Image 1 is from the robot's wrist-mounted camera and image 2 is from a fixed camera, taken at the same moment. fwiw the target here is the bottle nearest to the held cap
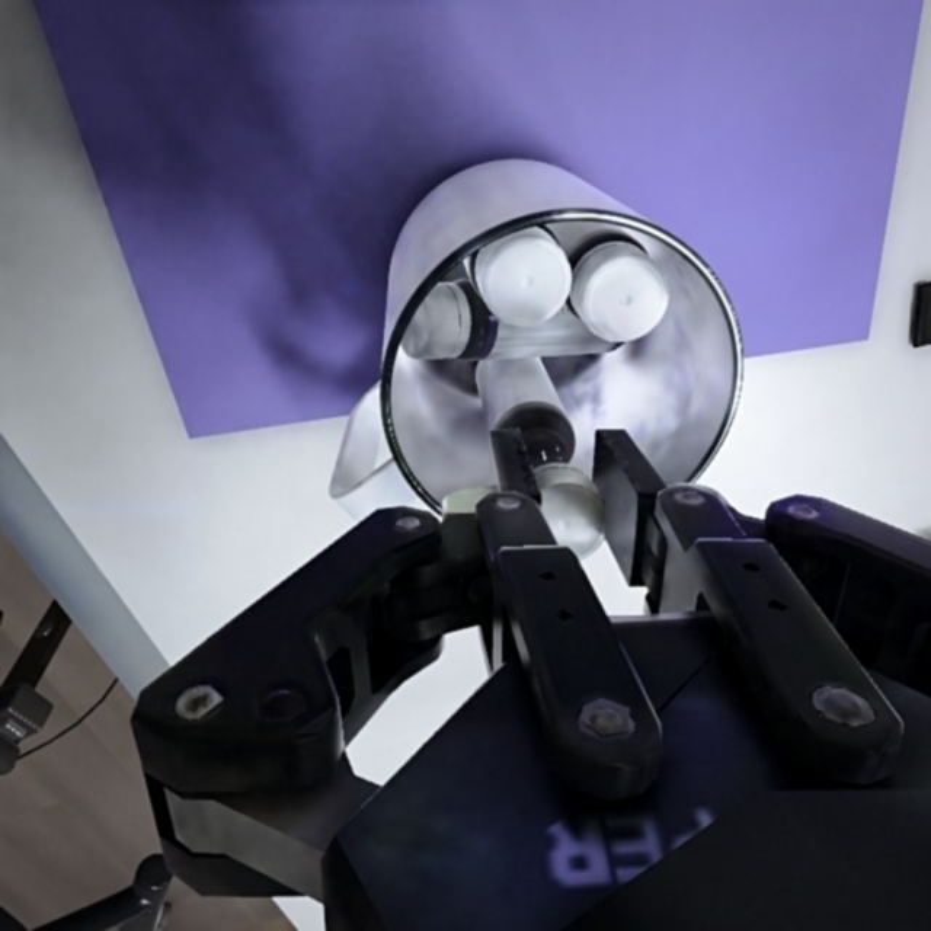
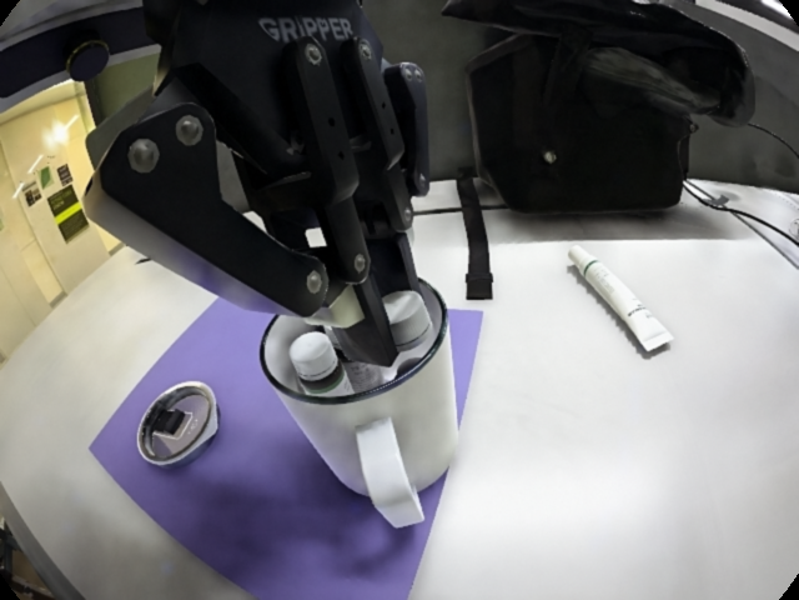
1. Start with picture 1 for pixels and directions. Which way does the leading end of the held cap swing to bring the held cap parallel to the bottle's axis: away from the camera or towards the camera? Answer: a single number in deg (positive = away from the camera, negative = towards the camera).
-9.9

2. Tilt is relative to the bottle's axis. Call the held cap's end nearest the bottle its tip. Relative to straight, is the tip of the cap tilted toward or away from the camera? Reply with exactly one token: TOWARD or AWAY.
AWAY
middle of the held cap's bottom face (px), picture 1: (554, 503)
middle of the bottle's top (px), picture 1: (540, 461)
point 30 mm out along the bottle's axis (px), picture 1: (561, 521)
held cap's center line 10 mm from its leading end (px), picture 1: (561, 519)
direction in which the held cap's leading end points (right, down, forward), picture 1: [-0.06, -0.32, 0.95]
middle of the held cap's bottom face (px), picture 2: (405, 333)
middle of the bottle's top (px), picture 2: (414, 370)
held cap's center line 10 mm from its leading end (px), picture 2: (397, 313)
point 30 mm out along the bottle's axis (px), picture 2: (403, 317)
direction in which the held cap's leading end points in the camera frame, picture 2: [0.33, 0.80, 0.51]
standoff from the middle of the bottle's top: 22.2 mm
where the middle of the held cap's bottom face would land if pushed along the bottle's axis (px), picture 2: (414, 371)
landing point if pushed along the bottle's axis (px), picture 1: (539, 460)

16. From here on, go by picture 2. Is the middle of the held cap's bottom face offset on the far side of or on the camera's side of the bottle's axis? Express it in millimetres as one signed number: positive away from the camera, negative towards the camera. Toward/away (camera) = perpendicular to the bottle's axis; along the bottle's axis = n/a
0.0
